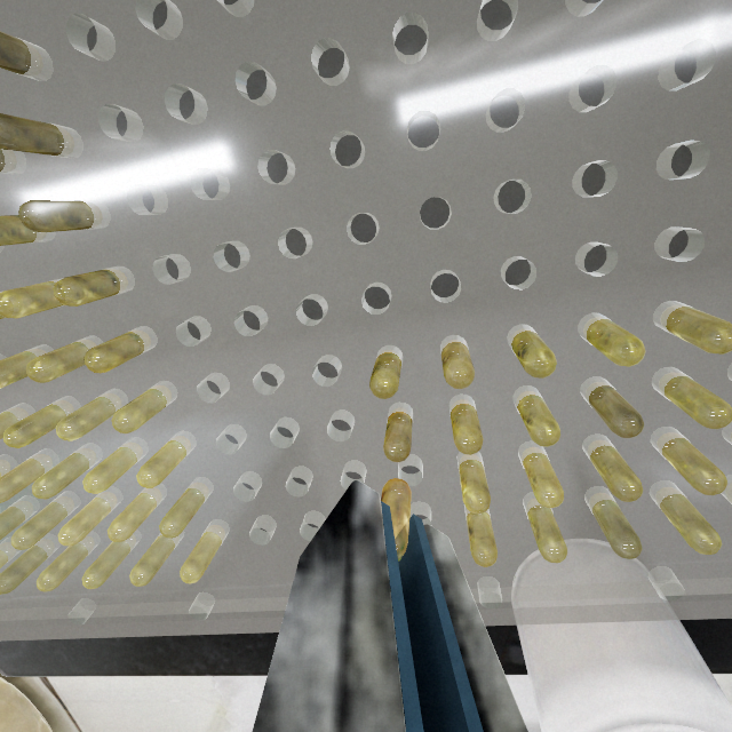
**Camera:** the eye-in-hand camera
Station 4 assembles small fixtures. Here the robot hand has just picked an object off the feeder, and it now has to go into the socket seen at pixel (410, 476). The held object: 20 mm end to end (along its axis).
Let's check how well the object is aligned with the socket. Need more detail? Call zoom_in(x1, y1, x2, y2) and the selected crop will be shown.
zoom_in(260, 360, 500, 600)
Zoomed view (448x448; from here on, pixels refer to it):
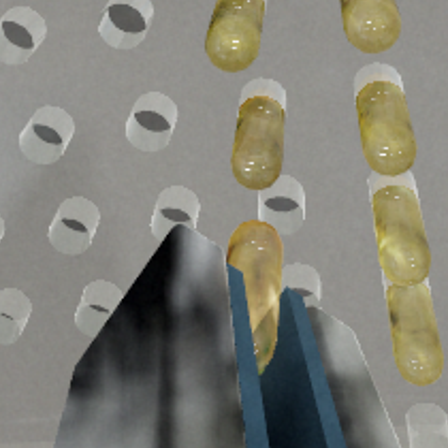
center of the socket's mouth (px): (280, 216)
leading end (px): (257, 229)
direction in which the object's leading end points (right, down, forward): [0.13, -0.41, 0.90]
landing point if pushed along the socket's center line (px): (264, 151)
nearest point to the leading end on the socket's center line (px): (276, 303)
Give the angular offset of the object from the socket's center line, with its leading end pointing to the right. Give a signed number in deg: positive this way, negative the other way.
0
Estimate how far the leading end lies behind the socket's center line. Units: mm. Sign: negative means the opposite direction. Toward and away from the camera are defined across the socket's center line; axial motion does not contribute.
-10.0
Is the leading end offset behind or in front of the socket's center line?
in front
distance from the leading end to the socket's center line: 10.4 mm
